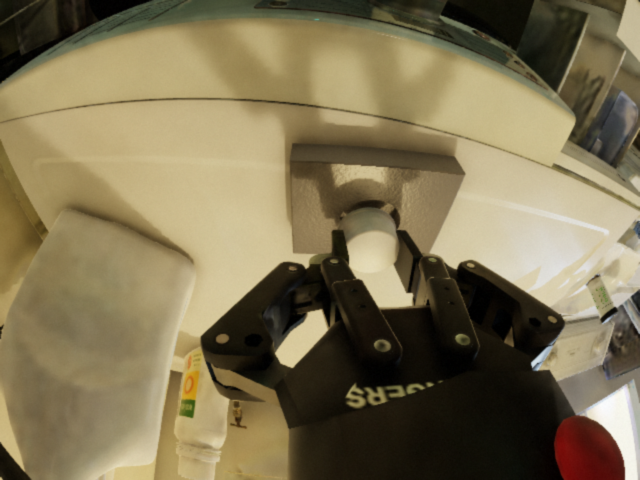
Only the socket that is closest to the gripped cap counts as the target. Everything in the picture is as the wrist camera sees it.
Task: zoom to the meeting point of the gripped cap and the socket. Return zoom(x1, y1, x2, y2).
zoom(290, 170, 410, 290)
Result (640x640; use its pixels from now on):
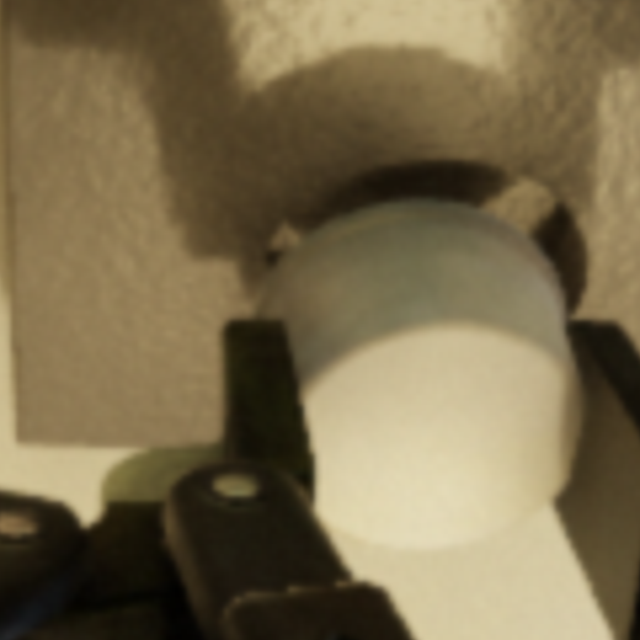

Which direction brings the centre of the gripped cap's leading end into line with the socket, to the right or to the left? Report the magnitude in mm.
right, 2.8 mm

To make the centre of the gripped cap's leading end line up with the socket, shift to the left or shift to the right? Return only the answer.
right

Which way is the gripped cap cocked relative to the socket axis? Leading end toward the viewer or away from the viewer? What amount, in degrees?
away, 9°

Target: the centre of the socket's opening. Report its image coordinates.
(425, 285)

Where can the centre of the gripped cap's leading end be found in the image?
(408, 331)

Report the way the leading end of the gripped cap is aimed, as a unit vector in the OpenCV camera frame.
[0.00, -0.63, 0.78]

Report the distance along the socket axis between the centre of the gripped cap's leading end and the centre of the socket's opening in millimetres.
6.7 mm

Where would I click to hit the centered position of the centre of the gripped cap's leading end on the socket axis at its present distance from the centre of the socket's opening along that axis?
(431, 326)

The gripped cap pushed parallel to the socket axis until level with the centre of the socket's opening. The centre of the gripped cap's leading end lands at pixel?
(402, 291)
